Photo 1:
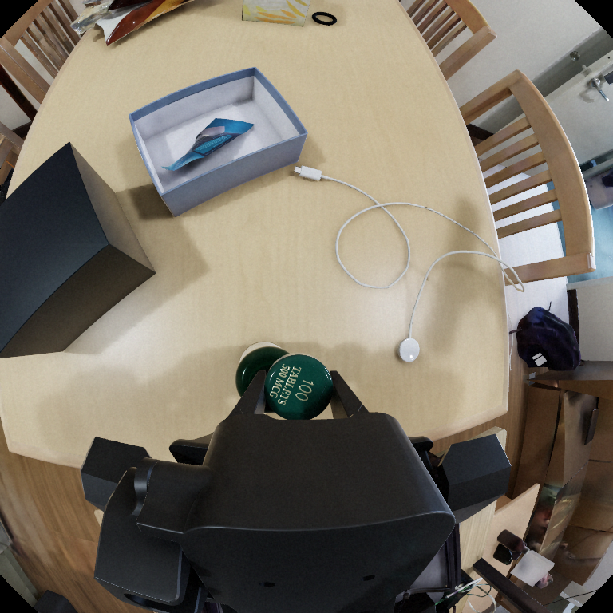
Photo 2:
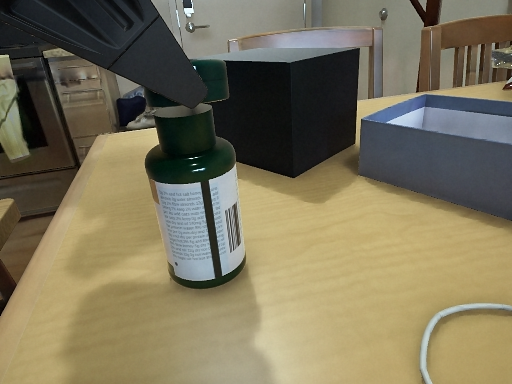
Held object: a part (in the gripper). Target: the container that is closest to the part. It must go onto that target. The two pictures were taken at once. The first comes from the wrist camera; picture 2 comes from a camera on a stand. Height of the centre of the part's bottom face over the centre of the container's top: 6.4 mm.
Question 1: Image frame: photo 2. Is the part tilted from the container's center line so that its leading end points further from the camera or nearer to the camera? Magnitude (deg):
7.9° nearer

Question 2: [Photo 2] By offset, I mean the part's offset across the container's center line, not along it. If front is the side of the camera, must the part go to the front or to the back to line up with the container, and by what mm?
To the back, 15.3 mm.

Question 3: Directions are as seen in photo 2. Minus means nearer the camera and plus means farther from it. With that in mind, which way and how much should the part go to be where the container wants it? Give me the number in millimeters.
+15.3 mm
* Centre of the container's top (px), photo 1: [272, 388]
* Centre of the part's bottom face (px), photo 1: [297, 383]
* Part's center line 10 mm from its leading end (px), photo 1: [298, 386]
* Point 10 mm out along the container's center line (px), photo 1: [274, 391]
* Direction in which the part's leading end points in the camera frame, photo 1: [-0.07, 0.07, 1.00]
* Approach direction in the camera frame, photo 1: [-0.20, 0.08, 0.98]
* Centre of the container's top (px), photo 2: [183, 109]
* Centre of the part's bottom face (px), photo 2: [189, 102]
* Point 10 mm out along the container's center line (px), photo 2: [179, 90]
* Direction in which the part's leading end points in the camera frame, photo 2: [0.10, 0.94, 0.32]
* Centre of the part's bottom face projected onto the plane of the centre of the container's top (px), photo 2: [191, 115]
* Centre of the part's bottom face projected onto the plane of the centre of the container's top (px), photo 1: [296, 381]

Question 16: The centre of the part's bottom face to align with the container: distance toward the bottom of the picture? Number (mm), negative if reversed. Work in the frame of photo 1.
4.0

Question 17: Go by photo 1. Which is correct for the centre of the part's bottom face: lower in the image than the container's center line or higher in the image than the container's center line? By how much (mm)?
4.0 mm higher

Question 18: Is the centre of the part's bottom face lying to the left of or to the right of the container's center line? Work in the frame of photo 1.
Right

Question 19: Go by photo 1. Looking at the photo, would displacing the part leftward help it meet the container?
Yes
